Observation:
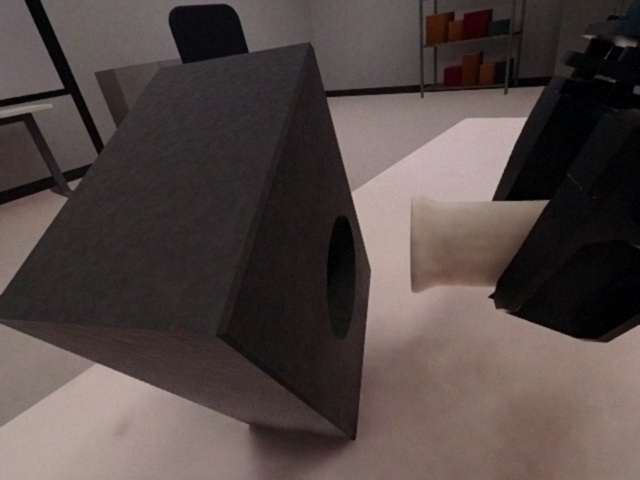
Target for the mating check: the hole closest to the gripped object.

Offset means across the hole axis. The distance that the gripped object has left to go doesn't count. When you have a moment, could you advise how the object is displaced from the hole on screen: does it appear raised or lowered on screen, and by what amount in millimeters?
Raised, 9.4 mm

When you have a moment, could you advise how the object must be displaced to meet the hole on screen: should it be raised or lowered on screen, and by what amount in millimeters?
Lowered, 9.4 mm

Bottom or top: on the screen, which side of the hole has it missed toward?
top

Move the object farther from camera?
No

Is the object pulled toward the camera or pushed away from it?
pushed

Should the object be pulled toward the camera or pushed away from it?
pulled
